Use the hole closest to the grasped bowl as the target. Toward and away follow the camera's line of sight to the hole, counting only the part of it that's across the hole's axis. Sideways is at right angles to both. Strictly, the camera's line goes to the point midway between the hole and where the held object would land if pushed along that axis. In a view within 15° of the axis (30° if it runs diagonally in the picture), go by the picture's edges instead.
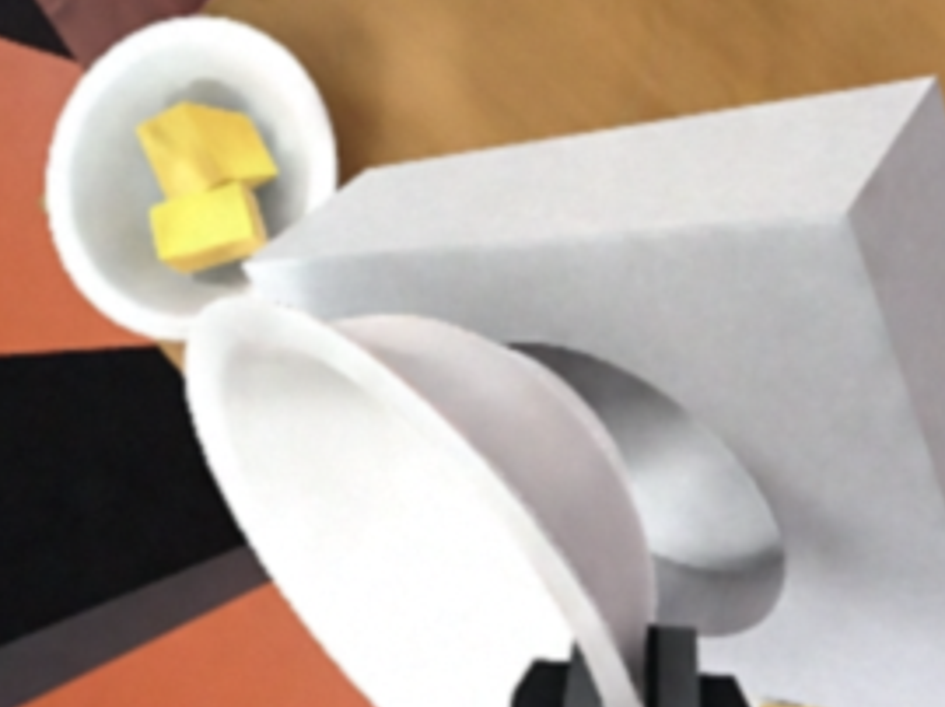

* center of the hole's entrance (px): (603, 498)
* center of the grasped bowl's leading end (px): (539, 448)
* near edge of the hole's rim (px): (681, 405)
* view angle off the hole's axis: 58°
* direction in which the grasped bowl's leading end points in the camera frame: [0.63, -0.46, 0.62]
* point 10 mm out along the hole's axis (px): (575, 537)
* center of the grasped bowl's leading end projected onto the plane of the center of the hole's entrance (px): (577, 400)
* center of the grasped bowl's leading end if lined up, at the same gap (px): (568, 547)
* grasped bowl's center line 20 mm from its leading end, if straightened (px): (468, 536)
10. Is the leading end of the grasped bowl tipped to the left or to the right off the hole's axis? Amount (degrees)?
8° right
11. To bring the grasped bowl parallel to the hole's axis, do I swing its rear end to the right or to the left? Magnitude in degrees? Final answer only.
8° right
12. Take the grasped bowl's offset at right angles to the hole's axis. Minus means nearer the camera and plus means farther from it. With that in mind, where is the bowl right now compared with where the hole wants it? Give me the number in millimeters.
-19.3 mm
